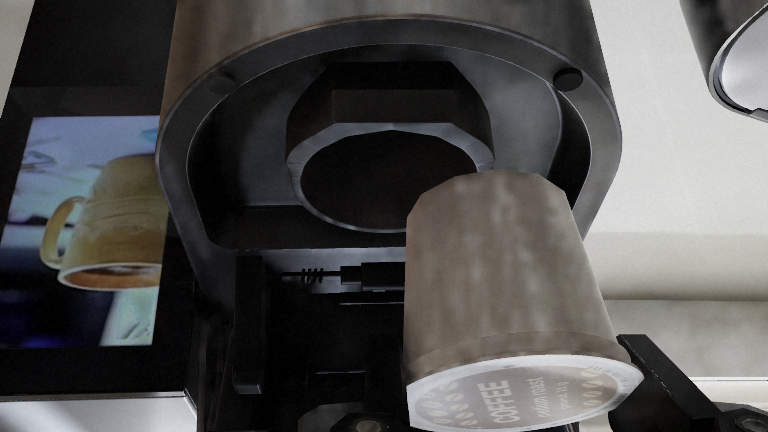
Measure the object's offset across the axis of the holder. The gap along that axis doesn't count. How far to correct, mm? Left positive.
23.0 mm
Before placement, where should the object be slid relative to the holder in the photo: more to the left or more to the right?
It should be slid more to the left.
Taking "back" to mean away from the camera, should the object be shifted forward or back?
back
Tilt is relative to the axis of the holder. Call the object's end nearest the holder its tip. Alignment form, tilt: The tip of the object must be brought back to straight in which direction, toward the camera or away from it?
The tip must be brought back 1.8° away from the camera.
